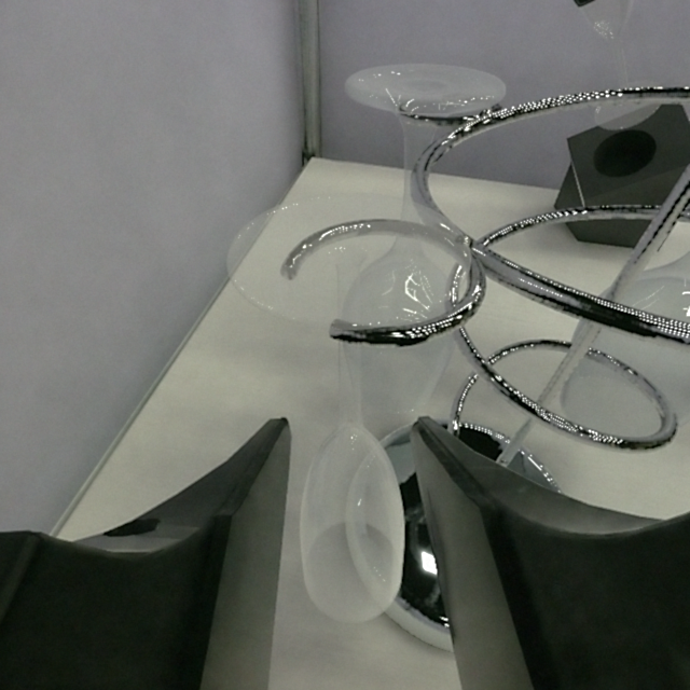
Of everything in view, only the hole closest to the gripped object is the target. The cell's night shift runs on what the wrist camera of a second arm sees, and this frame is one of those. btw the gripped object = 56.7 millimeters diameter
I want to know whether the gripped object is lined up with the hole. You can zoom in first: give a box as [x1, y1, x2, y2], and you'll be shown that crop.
[450, 0, 690, 240]
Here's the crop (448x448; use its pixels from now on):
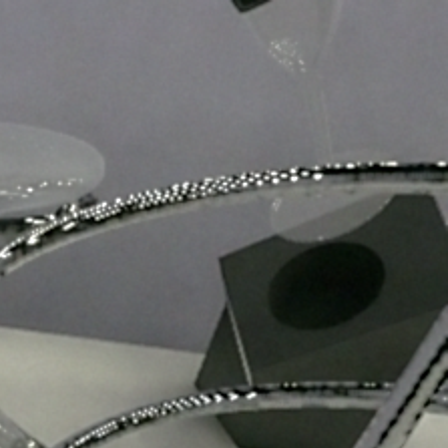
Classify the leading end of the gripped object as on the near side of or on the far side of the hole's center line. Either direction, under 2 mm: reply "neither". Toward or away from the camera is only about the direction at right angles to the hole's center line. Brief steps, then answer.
Leading end at (332, 197), hole at (323, 285)
Gap along the axis ≈ 54.5 mm
Pushed straight in, it lands at (334, 266)
Its miss has a component of 16.6 px to the far side
Scale that way ≈ 1.45 px/mm
Offset = 16.6 / 1.45 = 11.4 mm
Final answer: far side
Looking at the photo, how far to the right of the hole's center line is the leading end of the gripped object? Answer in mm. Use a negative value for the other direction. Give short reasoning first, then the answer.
Leading end at (332, 197), hole at (323, 285)
Gap along the axis ≈ 54.5 mm
Pushed straight in, it lands at (334, 266)
Its miss has a component of 11.7 px right
Scale that way ≈ 2.12 px/mm
Offset = 11.7 / 2.12 = 5.5 mm
Final answer: 5.5
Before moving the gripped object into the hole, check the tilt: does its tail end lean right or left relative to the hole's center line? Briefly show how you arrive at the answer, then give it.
Leading end at (332, 197)
50 mm back along its center line: (317, 117)
If it were straight, that would be at (329, 119)
The difference has a component of 12.6 px left
At about 2.61 px/mm, that's 12.6 / 2.61 = 4.8 mm
Its tail end leans asin(4.8 / 50) = 6° that way, so its leading end points right
Final answer: left
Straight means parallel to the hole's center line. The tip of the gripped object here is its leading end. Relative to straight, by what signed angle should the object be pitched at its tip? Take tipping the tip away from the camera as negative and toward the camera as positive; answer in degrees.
-5°
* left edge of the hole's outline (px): (266, 298)
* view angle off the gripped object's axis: 47°
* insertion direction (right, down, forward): [0.53, 0.30, 0.79]
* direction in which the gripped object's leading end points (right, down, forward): [0.60, 0.38, 0.71]
